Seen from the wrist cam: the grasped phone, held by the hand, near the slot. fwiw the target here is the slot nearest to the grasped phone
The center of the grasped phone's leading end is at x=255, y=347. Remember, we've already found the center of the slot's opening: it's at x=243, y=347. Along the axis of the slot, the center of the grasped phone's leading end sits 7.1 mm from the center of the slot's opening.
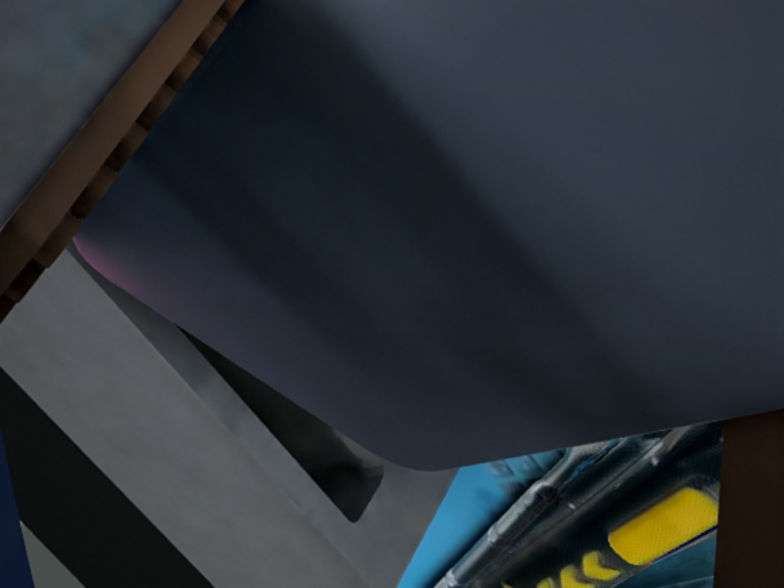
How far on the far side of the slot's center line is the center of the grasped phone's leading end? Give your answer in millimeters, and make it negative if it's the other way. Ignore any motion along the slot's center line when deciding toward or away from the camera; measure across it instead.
-3
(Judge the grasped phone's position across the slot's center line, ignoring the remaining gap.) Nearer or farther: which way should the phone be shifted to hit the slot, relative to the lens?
Farther
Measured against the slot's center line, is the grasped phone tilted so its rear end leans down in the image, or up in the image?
Up
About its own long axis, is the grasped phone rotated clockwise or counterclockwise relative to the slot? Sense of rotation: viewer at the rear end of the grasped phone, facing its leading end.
Counterclockwise
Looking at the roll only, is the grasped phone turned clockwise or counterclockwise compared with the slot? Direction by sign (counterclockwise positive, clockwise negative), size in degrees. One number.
12
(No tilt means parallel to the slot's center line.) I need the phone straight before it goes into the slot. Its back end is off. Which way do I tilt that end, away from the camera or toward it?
Away from the camera.
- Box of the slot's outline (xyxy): [66, 154, 389, 527]
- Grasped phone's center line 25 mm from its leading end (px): x=322, y=311
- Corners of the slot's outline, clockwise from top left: x=66, y=202, x=123, y=154, x=389, y=468, x=354, y=527
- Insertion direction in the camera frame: [-0.65, 0.26, 0.71]
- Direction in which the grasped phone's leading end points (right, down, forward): [-0.48, 0.27, 0.83]
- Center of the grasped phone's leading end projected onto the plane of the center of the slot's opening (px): x=231, y=355
